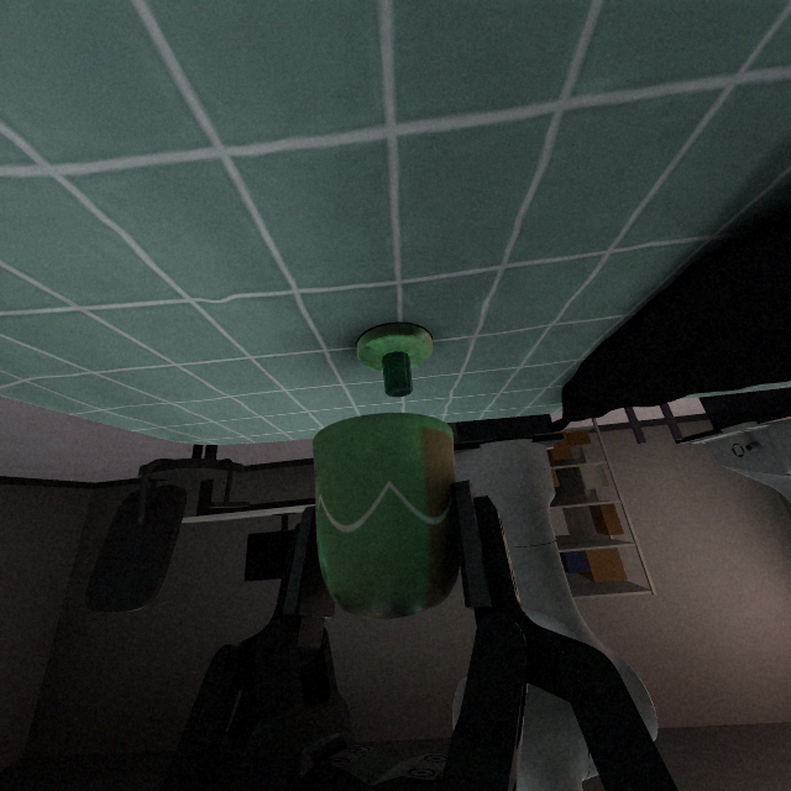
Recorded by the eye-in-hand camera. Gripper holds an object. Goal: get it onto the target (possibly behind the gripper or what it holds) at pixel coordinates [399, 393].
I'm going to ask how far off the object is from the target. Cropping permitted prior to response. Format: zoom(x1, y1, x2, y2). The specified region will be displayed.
zoom(300, 340, 500, 540)
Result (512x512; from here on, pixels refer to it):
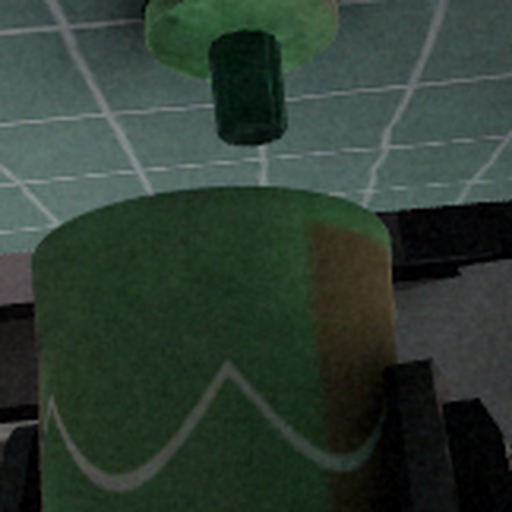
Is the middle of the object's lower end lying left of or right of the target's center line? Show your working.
Leading end at (212, 255), target at (252, 136)
Gap along the axis ≈ 22.5 mm
Pushed straight on, it lands at (202, 134)
Its miss has a component of 49.1 px left
Scale that way ≈ 5.4 px/mm
Offset = 49.1 / 5.4 = 9.1 mm
So: left
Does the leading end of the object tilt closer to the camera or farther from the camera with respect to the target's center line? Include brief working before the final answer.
If it were straight, the object would be seen about 77° from end-on
It's seen about 71° from end-on
Its tail end leans 77 - 71 = 6° closer to the camera, so its leading end points farther from the camera
So: farther
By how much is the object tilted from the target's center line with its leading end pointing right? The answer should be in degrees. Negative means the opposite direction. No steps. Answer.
0
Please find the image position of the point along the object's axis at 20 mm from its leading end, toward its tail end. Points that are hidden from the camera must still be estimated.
(221, 374)
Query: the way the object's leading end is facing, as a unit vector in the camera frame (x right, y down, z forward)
[-0.09, -0.89, 0.45]
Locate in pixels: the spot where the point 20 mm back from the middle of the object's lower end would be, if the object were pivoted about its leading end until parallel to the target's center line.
(222, 376)
